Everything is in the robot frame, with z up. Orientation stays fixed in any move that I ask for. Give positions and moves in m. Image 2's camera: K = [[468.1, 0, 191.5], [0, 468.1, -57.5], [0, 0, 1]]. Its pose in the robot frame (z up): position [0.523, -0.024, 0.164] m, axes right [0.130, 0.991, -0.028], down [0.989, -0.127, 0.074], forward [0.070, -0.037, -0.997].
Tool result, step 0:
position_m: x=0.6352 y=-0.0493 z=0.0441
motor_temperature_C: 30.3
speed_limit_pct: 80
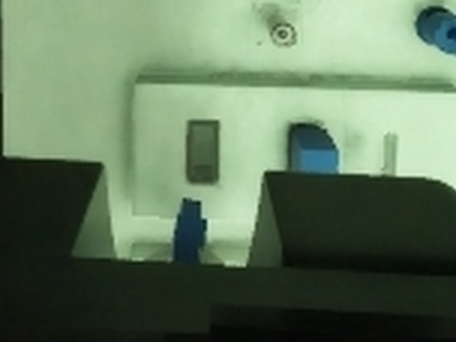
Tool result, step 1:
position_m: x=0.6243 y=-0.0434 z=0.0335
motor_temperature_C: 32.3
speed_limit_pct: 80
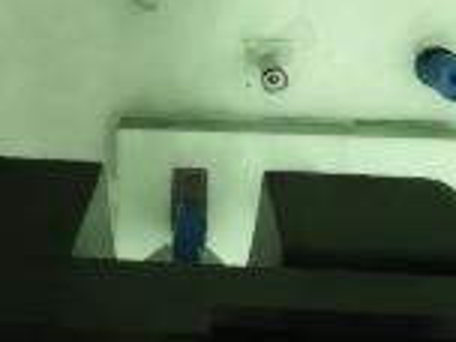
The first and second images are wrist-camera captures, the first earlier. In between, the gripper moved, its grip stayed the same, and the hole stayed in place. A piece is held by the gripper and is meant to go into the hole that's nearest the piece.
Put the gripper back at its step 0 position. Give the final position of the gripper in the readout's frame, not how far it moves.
x=0.6352 y=-0.0493 z=0.0441

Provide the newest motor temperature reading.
32.3 C

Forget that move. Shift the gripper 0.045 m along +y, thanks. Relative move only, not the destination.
x=0.0000 y=0.0450 z=0.0000

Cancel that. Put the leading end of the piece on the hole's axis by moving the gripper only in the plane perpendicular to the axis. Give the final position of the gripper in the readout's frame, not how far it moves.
x=0.6190 y=-0.0420 z=0.0335
